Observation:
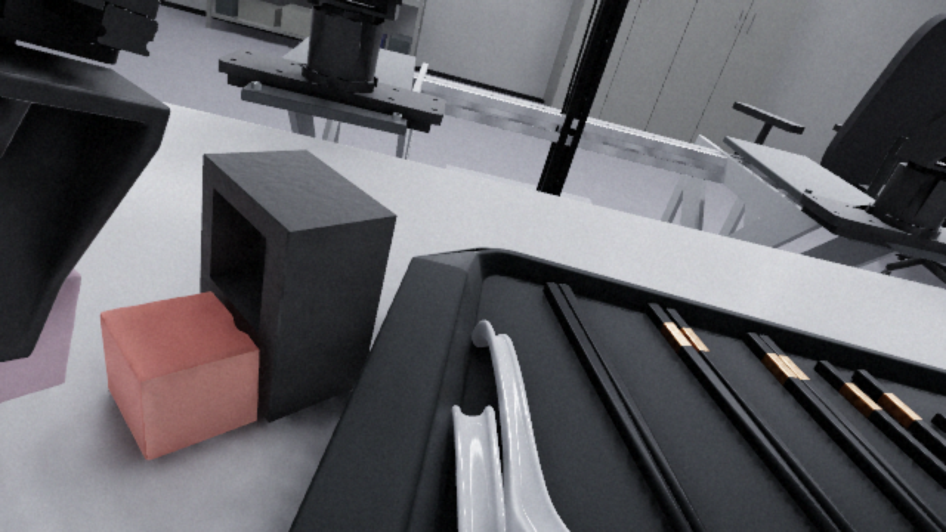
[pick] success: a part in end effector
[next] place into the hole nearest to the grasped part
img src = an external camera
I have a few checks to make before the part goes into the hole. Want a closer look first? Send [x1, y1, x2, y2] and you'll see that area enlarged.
[0, 100, 380, 480]
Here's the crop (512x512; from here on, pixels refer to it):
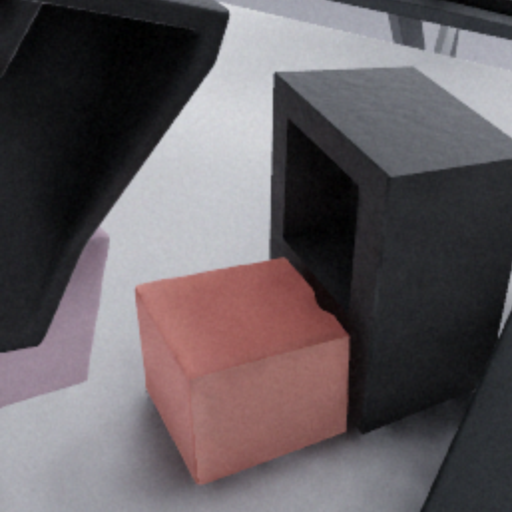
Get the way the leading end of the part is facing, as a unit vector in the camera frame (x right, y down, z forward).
[0.47, -0.15, 0.87]
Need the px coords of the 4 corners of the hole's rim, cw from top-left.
[287, 116], [359, 186], [348, 315], [283, 238]
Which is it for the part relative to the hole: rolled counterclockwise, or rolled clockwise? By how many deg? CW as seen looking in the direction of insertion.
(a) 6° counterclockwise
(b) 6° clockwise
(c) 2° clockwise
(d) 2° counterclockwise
c
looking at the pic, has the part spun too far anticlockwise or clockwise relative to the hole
clockwise
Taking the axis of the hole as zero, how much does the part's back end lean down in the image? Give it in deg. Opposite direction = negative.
-1
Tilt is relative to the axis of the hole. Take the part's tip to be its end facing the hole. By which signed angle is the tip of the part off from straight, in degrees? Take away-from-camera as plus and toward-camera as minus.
+16°
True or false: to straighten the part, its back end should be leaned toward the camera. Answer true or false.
false
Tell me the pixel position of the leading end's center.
[52, 263]
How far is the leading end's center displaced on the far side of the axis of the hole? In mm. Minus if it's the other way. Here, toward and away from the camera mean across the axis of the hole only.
-0.4
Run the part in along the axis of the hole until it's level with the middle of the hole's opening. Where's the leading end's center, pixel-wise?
[318, 216]
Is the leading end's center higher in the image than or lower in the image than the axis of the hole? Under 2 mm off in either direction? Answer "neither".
neither
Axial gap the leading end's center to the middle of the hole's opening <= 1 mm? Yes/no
no
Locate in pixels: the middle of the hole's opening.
[317, 215]
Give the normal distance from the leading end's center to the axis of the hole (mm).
0.5 mm
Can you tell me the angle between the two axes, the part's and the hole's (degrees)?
16°
